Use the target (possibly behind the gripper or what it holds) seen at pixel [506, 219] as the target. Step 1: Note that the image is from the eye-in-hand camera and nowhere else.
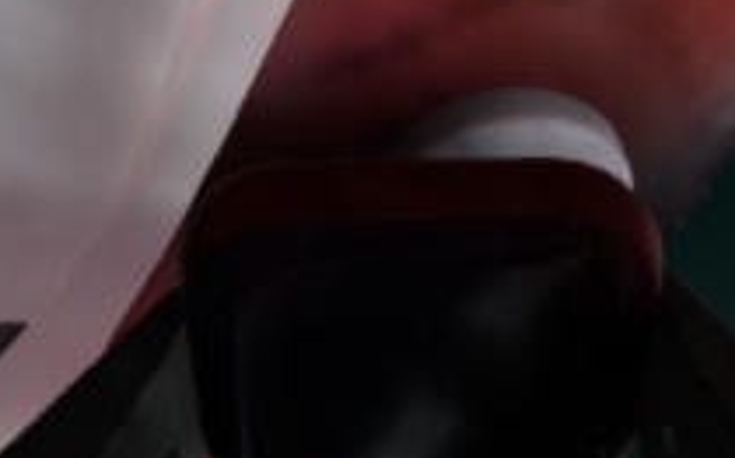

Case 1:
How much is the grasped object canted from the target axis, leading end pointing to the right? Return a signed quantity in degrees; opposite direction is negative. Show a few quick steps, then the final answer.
Leading end at [421, 288]
10 mm back along its center line: [422, 369]
If it were straight, that would be at [437, 374]
The difference has a component of 13.5 px to the left
At about 10.84 px/mm, that's 13.5 / 10.84 = 1.2 mm
Its rear end leans asin(1.2 / 10) = 7° that way, so its leading end points to the right
So: 7
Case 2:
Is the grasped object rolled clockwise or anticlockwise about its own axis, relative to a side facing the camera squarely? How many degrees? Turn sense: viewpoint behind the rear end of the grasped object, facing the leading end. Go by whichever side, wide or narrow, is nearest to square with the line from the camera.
0 degrees
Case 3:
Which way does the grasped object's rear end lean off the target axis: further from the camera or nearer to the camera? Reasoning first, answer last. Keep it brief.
If it were straight, the grasped object would be seen about 52° from end-on
It's seen about 46° from end-on
Its rear end leans 52 - 46 = 6° nearer to the camera, so its leading end points further from the camera
So: Nearer
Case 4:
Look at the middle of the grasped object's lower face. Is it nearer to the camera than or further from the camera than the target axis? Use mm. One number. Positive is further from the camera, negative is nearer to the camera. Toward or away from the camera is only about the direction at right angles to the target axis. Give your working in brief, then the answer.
Leading end at [421, 288], target at [506, 219]
Gap along the axis ≈ 12.2 mm
Pushed straight on, it lands at [405, 199]
Its miss has a component of 43.3 px nearer to the camera
Scale that way ≈ 6.13 px/mm
Offset = 43.3 / 6.13 = 7.1 mm
So: -7.1
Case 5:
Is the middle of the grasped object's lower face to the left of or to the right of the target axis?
Left
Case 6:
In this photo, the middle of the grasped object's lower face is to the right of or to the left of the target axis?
Left
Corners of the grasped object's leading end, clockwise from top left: [203, 149], [637, 146], [604, 405], [235, 411]
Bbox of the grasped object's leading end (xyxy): [203, 146, 637, 411]
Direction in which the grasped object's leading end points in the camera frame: [-0.04, -0.52, 0.86]
